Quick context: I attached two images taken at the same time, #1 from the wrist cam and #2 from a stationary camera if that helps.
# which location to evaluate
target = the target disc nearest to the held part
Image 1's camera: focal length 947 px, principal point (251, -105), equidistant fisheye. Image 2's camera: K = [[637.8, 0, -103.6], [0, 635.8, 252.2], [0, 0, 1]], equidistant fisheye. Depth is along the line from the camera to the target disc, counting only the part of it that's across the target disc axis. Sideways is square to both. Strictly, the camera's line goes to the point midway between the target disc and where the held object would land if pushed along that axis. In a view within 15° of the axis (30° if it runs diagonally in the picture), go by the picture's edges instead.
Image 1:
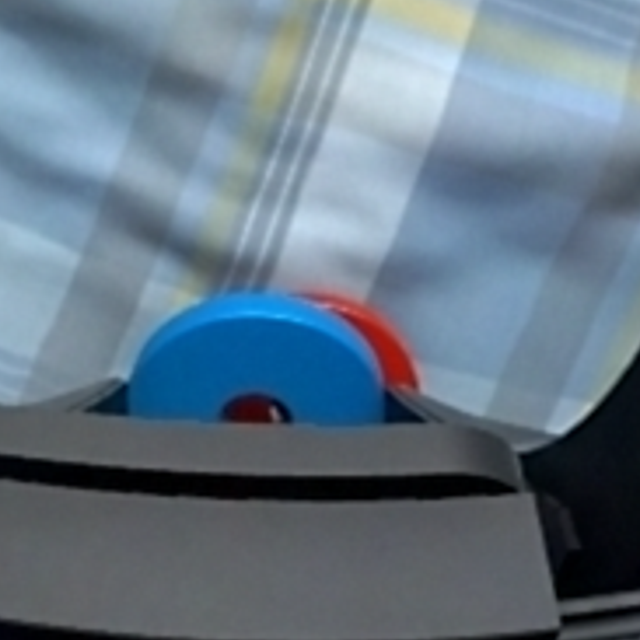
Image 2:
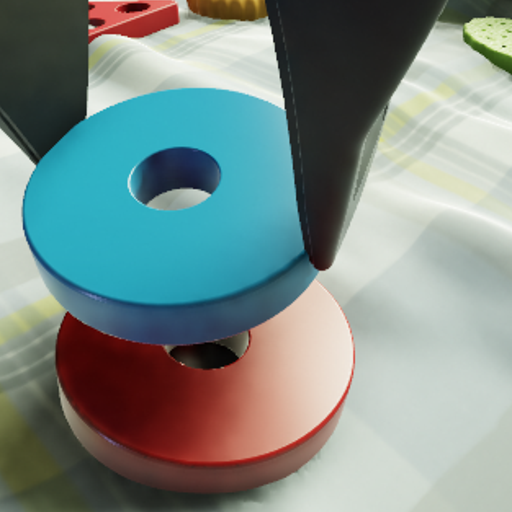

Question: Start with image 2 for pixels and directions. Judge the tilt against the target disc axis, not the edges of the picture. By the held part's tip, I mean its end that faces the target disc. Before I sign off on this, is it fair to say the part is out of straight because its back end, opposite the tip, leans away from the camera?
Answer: No
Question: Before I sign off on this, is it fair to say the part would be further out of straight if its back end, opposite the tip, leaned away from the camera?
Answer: No
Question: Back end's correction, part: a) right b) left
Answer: a
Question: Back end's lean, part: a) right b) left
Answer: b
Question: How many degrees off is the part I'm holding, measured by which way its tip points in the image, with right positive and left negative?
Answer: 5°
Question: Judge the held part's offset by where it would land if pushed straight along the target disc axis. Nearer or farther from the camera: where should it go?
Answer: nearer
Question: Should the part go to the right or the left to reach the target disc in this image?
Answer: The right
